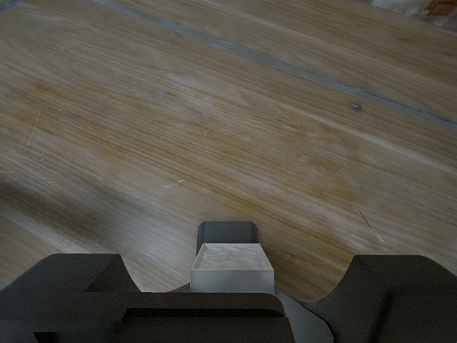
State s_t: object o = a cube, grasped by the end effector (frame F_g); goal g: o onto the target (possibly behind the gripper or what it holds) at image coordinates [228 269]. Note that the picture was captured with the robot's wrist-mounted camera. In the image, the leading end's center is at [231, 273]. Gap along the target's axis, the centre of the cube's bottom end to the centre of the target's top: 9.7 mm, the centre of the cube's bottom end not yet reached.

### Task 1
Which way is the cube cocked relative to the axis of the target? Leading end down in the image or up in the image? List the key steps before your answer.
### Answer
Leading end at [231, 273]
20 mm back along its center line: [231, 285]
If it were straight, that would be at [232, 277]
The difference has a component of 8.3 px down in the image
At about 1.43 px/mm, that's 8.3 / 1.43 = 5.8 mm
Its tail end leans asin(5.8 / 20) = 17° that way, so its leading end points up in the image
Answer: up
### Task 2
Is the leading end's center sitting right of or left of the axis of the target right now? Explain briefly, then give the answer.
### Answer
Leading end at [231, 273], target at [228, 269]
Gap along the axis ≈ 9.7 mm
Pushed straight on, it lands at [230, 271]
Its miss has a component of 2.4 px right
Scale that way ≈ 1.03 px/mm
Offset = 2.4 / 1.03 = 2.3 mm
Answer: right
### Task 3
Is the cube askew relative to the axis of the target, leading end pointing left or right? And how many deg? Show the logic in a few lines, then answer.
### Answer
Leading end at [231, 273]
20 mm back along its center line: [231, 285]
If it were straight, that would be at [232, 277]
The difference has a component of 1.3 px left
At about 1.23 px/mm, that's 1.3 / 1.23 = 1.1 mm
Its tail end leans asin(1.1 / 20) = 3° that way, so its leading end points right
Answer: 3° right
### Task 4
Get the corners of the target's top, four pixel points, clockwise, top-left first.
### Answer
[203, 220], [252, 221], [257, 327], [198, 328]
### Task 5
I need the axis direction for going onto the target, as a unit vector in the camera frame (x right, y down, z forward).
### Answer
[-0.05, 0.37, 0.93]
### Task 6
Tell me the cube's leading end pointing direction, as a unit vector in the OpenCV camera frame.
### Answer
[0.00, 0.08, 1.00]
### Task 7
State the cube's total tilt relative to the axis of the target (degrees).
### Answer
17
